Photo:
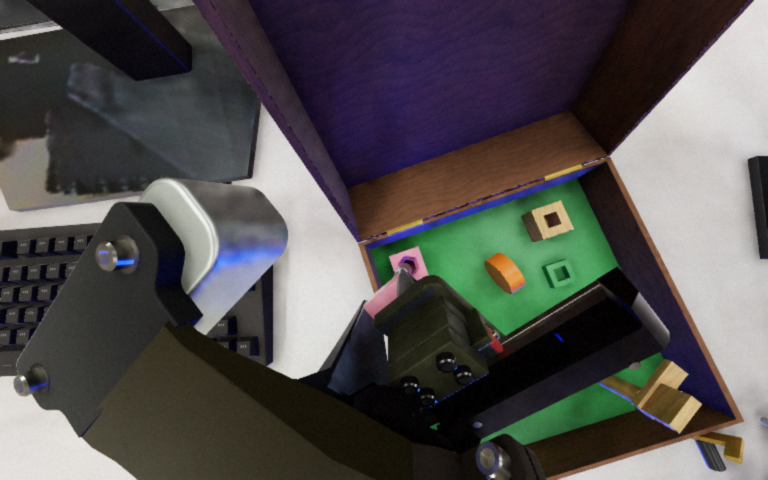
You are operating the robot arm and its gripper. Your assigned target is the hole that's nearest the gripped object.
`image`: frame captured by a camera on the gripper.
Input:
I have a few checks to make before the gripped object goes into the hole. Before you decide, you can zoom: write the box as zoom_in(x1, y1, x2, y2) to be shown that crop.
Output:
zoom_in(360, 210, 460, 310)
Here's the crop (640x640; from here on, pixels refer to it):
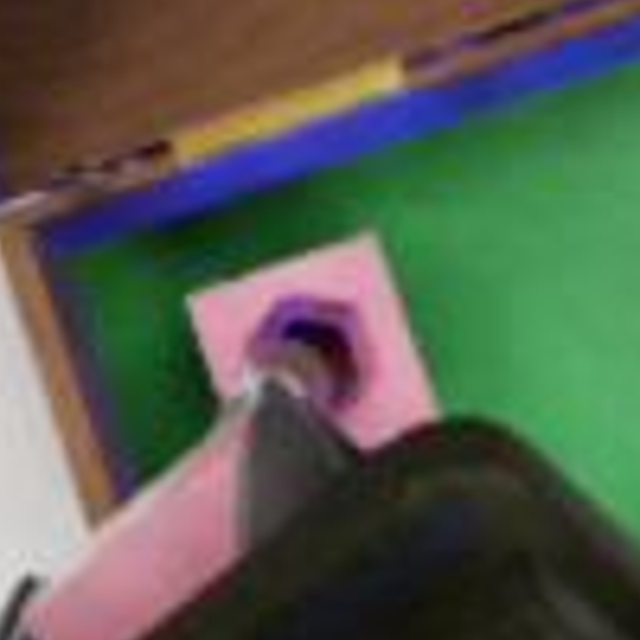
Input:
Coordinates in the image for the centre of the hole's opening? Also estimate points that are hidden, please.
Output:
(312, 359)
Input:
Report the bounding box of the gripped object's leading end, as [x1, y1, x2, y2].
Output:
[242, 337, 331, 423]
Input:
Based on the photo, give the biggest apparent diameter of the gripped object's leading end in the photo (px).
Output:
90 px
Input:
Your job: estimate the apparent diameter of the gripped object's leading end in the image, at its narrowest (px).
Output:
84 px
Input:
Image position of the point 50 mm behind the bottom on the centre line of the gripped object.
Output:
(195, 531)
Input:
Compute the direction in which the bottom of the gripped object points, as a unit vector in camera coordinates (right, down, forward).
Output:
[0.26, -0.20, 0.95]
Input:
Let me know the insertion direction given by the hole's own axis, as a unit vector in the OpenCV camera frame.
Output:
[0.08, 0.14, 0.99]
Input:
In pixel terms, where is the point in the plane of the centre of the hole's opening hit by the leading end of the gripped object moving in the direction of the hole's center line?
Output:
(286, 381)
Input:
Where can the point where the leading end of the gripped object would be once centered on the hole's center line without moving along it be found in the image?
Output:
(312, 358)
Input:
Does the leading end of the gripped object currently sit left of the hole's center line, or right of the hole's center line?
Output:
left
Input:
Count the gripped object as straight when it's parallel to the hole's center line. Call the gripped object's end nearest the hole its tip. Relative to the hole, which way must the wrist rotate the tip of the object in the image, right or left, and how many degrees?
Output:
Left, 11 degrees
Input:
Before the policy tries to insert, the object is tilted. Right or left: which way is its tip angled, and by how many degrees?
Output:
Right, 11 degrees
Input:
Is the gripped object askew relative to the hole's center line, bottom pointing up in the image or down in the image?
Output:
up
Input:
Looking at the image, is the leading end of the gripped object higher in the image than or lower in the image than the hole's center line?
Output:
lower
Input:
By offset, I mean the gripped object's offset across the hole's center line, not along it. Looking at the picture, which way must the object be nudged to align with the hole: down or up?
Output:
Up
